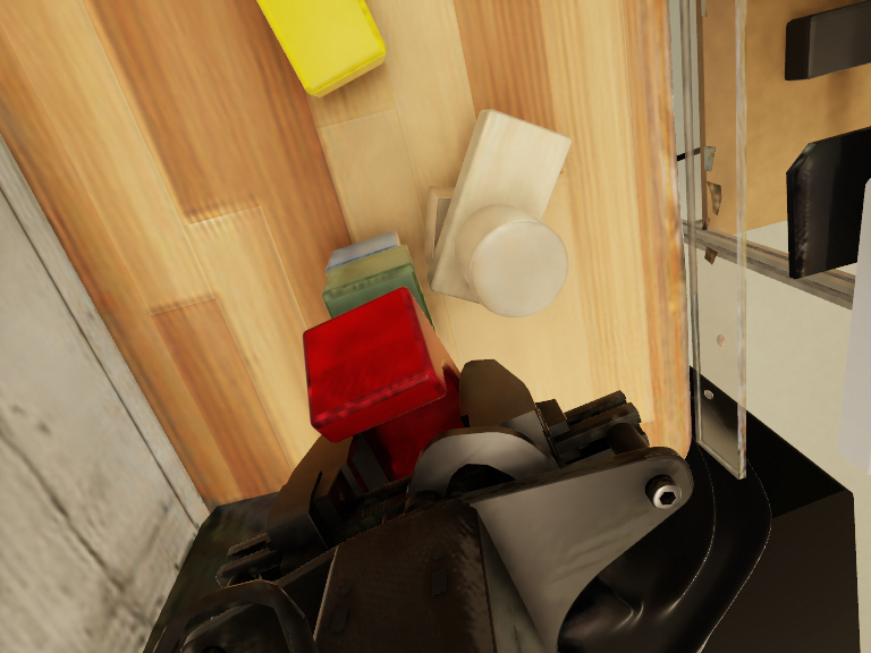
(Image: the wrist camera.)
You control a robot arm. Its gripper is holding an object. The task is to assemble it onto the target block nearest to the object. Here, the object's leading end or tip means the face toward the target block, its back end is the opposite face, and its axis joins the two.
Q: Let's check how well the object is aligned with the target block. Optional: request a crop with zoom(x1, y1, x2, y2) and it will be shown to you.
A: zoom(210, 160, 660, 610)
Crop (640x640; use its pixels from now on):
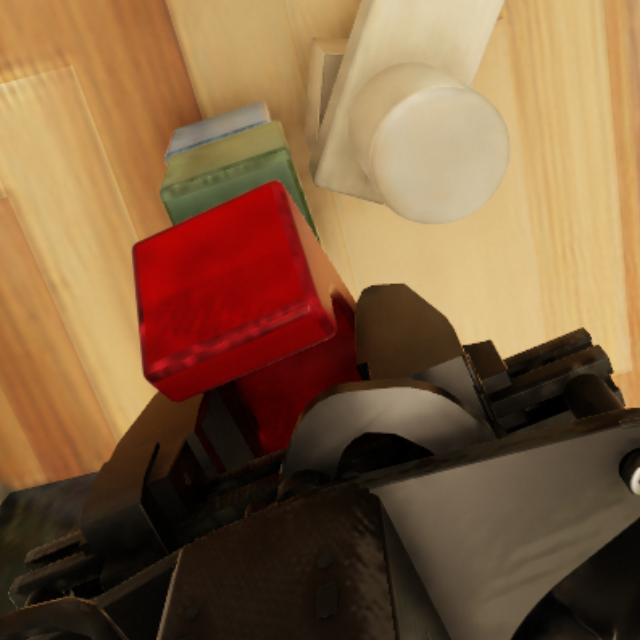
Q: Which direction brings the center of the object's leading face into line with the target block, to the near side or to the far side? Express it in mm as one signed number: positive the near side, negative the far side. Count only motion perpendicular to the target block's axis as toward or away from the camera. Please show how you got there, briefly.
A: Leading end at [269, 295], target block at [269, 288]
Gap along the axis ≈ 17.2 mm
Pushed straight on, it lands at [266, 260]
Its miss has a component of 27.8 px to the near side
Scale that way ≈ 3.95 px/mm
Offset = 27.8 / 3.95 = 7.0 mm
=> -7.0
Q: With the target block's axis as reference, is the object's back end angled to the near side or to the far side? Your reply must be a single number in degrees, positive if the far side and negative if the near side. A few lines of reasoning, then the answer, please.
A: If it were straight, the object would be seen about 27° from end-on
It's seen about 52° from end-on
Its back end leans 52 - 27 = 25° to the far side, so its leading end points to the near side
=> 25
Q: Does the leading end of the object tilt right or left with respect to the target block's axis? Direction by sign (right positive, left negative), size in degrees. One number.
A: -7
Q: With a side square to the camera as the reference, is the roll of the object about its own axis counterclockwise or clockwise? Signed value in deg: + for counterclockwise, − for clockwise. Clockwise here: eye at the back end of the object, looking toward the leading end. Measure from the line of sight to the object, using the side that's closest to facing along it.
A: 15
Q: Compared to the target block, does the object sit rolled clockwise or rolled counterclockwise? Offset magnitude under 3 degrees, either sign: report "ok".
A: Counterclockwise
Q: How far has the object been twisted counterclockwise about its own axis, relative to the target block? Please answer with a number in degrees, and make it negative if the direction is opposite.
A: 7
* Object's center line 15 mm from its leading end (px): [284, 354]
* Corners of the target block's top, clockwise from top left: [155, 194], [288, 147], [368, 370], [253, 410]
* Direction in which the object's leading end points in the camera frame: [-0.24, -0.71, 0.66]
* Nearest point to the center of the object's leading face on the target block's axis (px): [272, 325]
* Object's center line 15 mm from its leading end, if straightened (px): [273, 331]
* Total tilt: 26 degrees
